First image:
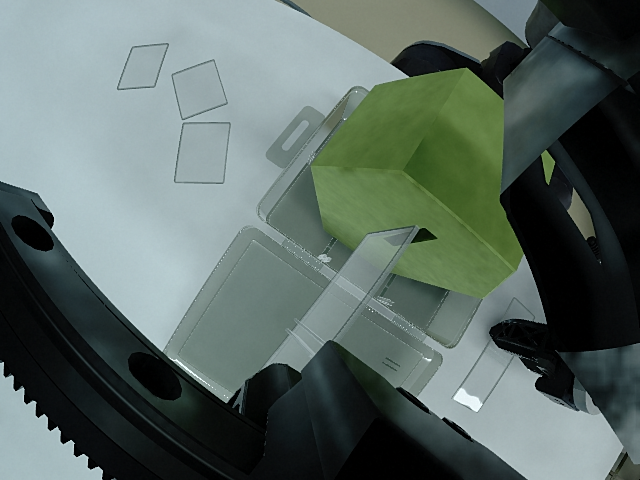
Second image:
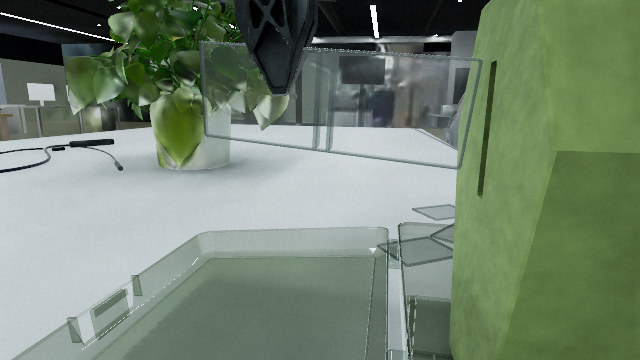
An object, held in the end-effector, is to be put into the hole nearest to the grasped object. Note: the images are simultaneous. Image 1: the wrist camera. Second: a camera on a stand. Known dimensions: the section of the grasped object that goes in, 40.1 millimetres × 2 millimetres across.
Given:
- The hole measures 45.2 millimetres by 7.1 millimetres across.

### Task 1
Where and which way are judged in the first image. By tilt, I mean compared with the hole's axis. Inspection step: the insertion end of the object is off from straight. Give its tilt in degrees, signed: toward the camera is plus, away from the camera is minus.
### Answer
-5.7°

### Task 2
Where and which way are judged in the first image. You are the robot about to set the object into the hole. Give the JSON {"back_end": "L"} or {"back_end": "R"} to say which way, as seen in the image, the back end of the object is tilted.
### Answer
{"back_end": "L"}

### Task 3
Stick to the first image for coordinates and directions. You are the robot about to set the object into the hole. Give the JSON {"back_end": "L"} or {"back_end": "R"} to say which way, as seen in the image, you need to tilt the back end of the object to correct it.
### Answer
{"back_end": "R"}

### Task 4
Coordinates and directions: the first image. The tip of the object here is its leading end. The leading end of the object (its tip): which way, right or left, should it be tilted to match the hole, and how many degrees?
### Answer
Left, 2.8°

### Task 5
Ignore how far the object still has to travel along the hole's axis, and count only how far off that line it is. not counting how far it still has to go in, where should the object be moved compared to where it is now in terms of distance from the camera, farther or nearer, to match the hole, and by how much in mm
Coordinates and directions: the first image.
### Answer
farther, 7 mm

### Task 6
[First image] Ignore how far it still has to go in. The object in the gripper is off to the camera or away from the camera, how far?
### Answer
To the camera, 7 mm.

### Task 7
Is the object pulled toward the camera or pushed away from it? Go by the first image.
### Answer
pulled

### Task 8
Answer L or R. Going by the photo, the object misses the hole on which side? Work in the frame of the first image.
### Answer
L

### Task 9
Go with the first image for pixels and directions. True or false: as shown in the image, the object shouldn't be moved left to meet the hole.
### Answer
True

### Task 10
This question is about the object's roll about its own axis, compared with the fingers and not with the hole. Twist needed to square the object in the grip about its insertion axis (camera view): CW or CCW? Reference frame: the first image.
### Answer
CCW

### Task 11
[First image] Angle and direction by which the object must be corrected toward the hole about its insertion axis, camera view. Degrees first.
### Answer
8.2° counterclockwise

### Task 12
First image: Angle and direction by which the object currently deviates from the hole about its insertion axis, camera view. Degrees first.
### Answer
8.2° clockwise

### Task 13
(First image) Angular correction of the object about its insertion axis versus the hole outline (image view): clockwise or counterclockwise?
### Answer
counterclockwise
